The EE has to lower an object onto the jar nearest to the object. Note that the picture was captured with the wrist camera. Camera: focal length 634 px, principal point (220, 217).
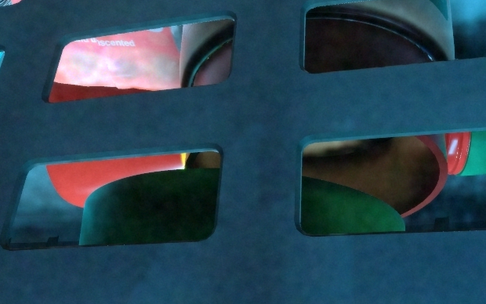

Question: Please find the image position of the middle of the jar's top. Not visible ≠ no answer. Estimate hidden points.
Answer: (312, 182)
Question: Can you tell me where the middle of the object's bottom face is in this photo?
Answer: (242, 227)
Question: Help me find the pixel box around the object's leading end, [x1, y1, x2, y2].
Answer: [84, 167, 405, 264]
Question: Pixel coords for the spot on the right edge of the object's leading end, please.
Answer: (402, 235)
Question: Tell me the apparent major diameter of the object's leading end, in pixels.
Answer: 322
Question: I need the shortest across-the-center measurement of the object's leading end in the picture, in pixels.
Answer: 95
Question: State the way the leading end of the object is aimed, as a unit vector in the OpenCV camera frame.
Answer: [0.08, -0.95, 0.30]
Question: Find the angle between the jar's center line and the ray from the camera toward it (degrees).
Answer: 61.9
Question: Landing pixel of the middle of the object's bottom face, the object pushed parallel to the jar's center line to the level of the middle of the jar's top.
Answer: (245, 170)
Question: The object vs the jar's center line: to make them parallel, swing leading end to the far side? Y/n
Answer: yes
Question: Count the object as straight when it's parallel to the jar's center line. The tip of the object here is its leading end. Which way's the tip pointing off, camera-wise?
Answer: Toward the camera.
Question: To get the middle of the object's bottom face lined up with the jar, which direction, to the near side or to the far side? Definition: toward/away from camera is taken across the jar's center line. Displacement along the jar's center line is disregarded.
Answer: far side
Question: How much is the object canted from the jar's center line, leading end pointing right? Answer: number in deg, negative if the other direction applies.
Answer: 1.1
